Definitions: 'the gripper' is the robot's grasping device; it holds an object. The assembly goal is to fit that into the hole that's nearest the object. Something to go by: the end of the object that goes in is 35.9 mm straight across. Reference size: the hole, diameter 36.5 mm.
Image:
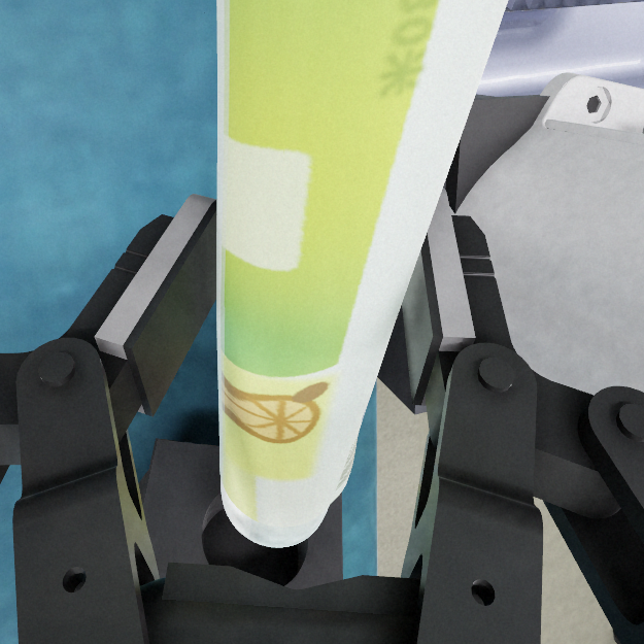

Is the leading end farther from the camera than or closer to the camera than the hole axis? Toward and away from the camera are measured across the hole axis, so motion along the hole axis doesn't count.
Farther
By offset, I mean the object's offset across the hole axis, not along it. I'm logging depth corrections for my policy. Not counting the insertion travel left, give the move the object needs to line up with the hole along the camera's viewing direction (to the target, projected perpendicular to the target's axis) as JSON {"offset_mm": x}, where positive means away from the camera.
{"offset_mm": -7}
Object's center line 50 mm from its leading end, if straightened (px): (302, 413)
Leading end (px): (275, 490)
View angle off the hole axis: 20 degrees
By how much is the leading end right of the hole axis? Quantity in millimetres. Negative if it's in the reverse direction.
+2
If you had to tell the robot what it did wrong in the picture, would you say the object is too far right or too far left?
I'd say it's too far right.
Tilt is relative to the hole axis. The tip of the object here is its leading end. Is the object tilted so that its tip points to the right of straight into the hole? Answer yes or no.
yes
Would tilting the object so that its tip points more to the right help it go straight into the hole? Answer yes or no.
no
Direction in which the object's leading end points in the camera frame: [-0.07, 0.70, 0.71]
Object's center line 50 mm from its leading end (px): (286, 419)
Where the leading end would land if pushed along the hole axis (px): (267, 513)
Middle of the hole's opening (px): (255, 533)
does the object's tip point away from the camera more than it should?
yes
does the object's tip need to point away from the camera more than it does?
no
